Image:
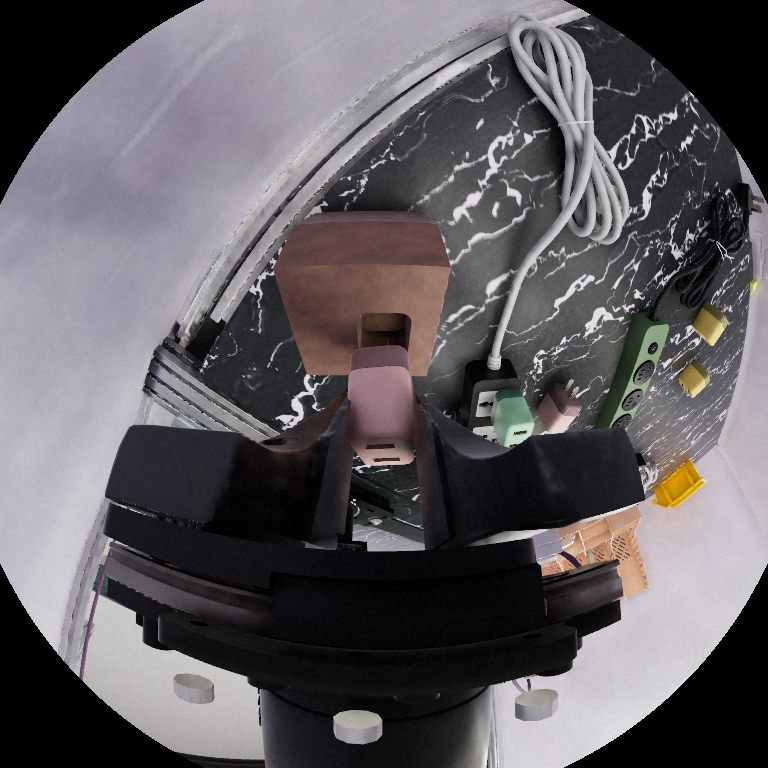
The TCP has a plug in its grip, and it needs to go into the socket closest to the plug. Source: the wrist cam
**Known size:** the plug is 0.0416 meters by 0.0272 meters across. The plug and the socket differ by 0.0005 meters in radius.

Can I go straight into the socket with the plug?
No. Roll the plug 10° clockwise, as seen from its tail end. Then slide it straight in.
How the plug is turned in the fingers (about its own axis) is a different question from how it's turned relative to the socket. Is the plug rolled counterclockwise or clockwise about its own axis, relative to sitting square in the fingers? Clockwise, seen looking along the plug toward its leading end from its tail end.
Counterclockwise
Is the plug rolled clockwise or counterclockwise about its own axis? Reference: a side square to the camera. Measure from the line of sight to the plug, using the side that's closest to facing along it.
Counterclockwise
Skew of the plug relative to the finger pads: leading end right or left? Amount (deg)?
Right, 1°
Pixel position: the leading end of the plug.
(384, 345)
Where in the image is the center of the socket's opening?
(383, 340)
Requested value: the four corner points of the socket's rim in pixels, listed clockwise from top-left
(355, 312), (412, 313), (406, 363), (359, 363)
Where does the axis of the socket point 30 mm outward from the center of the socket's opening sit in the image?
(383, 387)
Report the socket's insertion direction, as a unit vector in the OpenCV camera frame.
[0.00, -0.85, 0.53]
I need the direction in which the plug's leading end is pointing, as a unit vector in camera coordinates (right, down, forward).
[0.01, -0.84, 0.54]
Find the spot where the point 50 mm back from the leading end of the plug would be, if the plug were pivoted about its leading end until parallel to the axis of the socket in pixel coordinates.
(384, 431)
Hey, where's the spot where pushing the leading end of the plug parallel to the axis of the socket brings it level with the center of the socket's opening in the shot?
(384, 341)
